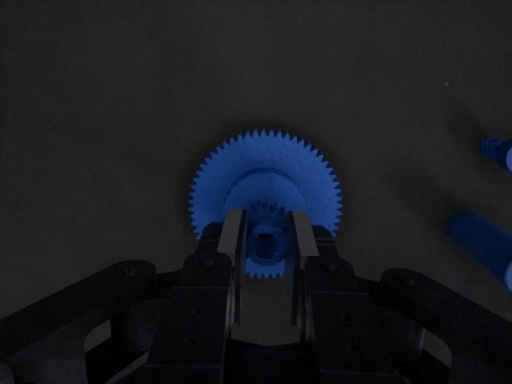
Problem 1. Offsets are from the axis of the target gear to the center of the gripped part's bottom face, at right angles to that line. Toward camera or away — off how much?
4.5 mm away from the camera.
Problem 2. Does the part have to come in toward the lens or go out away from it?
in
